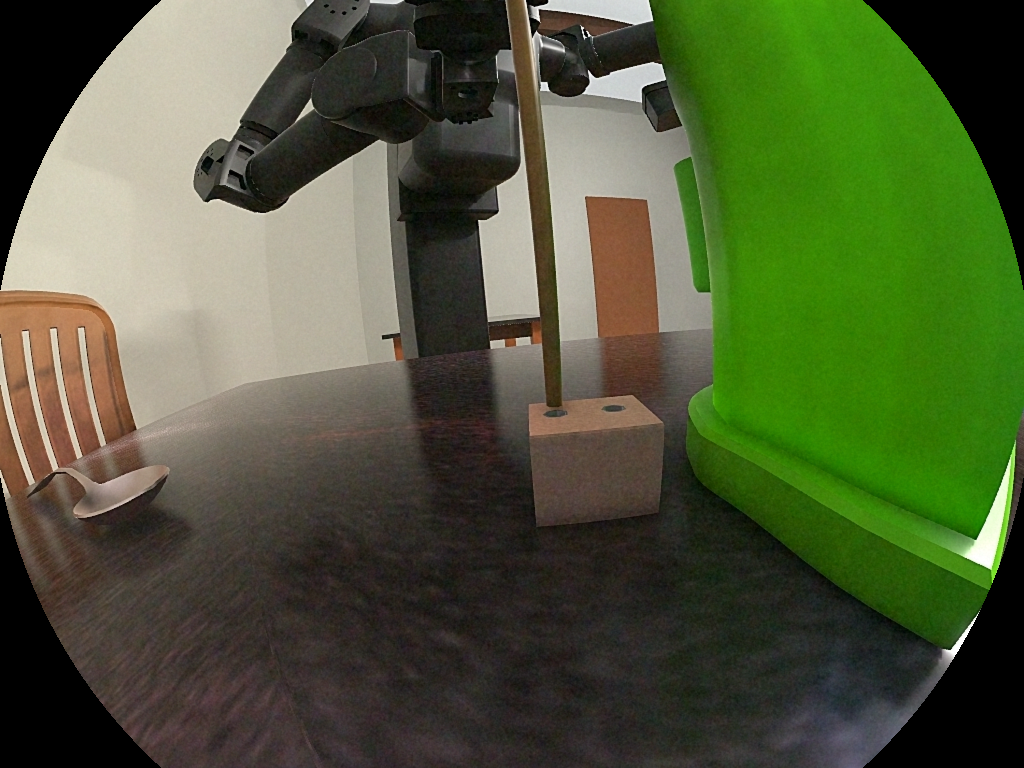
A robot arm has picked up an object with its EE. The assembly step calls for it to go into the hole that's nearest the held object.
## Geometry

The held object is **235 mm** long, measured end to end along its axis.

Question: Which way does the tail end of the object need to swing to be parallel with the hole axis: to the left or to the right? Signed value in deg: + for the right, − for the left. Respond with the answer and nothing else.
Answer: -1

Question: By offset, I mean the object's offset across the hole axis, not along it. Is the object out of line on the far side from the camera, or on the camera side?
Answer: On the far side from the camera, 5.1 mm.

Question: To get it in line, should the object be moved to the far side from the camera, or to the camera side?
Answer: To the camera side, 5.1 mm.
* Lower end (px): (554, 405)
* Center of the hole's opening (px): (555, 413)
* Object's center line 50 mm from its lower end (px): (541, 220)
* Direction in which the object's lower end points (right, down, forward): [0.08, 0.97, 0.21]
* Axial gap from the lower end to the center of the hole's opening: 0.9 mm
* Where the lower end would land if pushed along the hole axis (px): (554, 408)
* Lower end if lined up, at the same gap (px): (555, 410)
